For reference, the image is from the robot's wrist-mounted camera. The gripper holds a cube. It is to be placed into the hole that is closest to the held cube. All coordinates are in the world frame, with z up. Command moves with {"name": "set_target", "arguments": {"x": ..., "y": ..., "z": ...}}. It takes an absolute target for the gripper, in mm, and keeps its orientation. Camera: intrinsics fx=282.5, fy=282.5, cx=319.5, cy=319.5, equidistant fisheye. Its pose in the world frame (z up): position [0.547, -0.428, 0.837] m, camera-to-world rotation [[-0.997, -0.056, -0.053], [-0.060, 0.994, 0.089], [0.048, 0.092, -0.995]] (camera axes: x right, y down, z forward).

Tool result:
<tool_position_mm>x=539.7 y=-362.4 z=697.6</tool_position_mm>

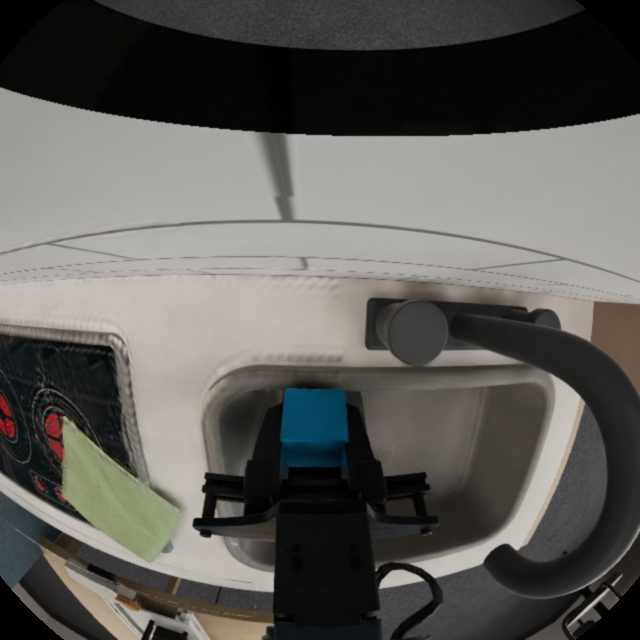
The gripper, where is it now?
x=539.7 y=-362.4 z=697.6

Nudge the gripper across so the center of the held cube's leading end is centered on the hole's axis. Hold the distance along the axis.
{"name": "set_target", "arguments": {"x": 532.8, "y": -362.3, "z": 697.9}}
